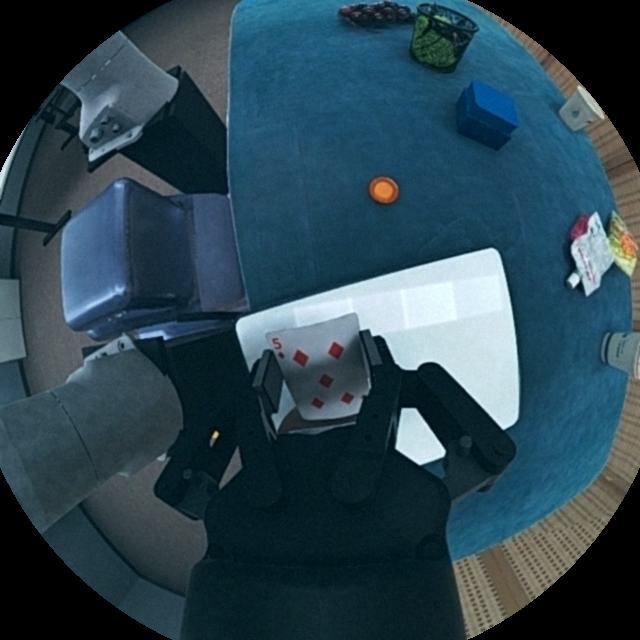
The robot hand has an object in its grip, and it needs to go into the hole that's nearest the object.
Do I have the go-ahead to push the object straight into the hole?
No. Swing the object's tail end 4° further from the camera, pivoting on its leading end. Shift the object 9 mm to the left and 6 mm nearer to the camera. Then slide it straight in.
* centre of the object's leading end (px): (337, 416)
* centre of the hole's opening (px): (330, 430)
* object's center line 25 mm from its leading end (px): (331, 396)
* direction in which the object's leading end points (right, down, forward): [0.22, 0.84, 0.49]
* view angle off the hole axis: 39°
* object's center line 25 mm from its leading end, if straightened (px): (331, 394)
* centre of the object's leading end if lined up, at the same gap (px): (328, 424)
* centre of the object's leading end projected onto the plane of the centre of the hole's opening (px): (339, 422)
